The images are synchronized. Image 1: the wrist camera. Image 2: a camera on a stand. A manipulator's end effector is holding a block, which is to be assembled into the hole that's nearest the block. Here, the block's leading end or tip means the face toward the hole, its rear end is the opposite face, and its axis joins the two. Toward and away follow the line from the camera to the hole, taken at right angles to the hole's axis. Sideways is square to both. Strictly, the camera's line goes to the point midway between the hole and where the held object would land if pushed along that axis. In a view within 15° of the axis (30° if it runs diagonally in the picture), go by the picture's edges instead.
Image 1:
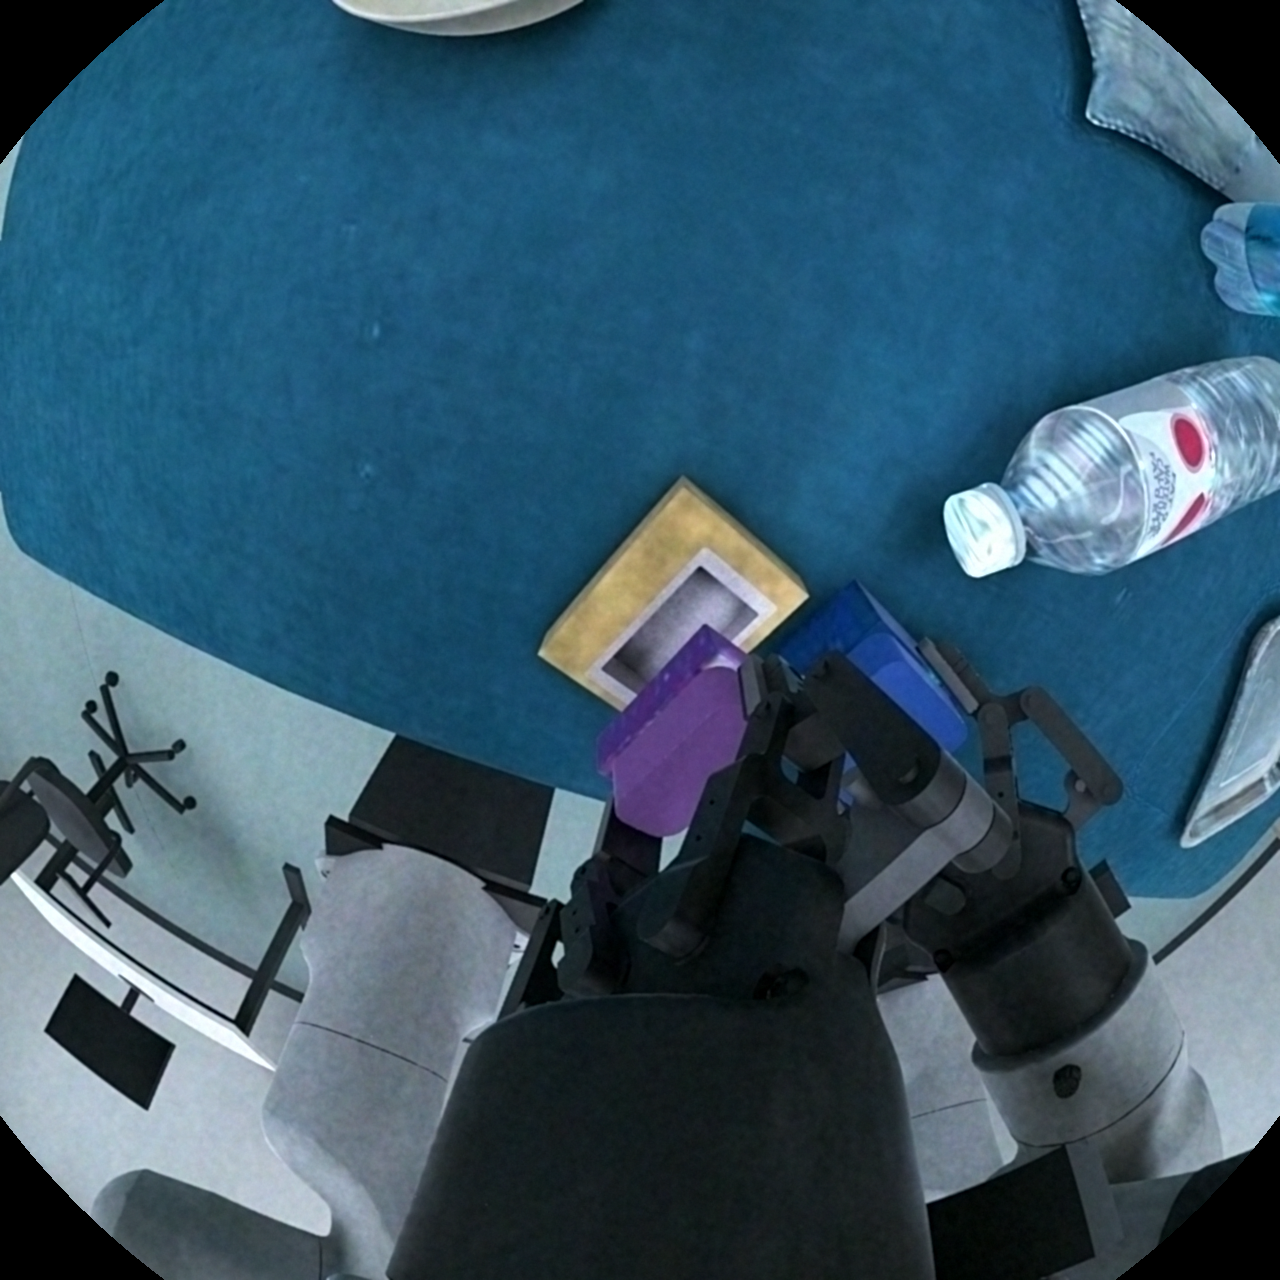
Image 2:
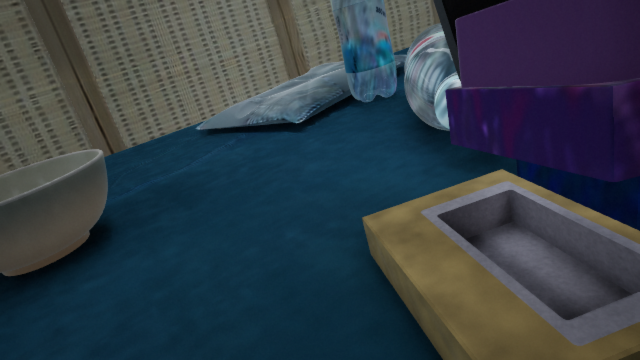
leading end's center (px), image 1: (679, 705)
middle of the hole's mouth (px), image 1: (677, 642)
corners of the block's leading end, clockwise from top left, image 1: (704, 622), (766, 668), (658, 773), (595, 739)
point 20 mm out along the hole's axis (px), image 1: (677, 669)
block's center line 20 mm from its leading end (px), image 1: (687, 739)
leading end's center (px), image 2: (559, 145)
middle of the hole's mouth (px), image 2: (531, 238)
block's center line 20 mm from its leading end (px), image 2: (556, 70)
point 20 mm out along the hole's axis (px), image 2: (527, 181)
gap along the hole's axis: 30.9 mm
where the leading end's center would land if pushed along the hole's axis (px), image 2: (562, 240)
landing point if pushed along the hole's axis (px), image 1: (680, 660)
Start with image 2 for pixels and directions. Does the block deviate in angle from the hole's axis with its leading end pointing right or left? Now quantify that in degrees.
0 degrees
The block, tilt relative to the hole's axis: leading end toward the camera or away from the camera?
toward
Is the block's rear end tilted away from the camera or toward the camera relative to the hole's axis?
away
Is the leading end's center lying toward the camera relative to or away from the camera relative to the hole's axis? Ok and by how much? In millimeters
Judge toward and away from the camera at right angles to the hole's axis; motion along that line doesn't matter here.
toward, 0.5 mm
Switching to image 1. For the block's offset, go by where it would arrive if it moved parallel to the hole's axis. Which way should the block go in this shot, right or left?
It should go left.
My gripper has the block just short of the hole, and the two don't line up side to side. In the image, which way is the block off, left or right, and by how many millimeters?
Right, 1.0 mm
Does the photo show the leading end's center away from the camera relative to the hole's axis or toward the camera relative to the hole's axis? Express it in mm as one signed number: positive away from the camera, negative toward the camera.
8.4
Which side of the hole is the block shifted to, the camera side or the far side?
The far side, 8.4 mm.
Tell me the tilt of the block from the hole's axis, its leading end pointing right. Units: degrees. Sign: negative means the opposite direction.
-8
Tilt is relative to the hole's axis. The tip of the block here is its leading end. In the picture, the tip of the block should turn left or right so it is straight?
right
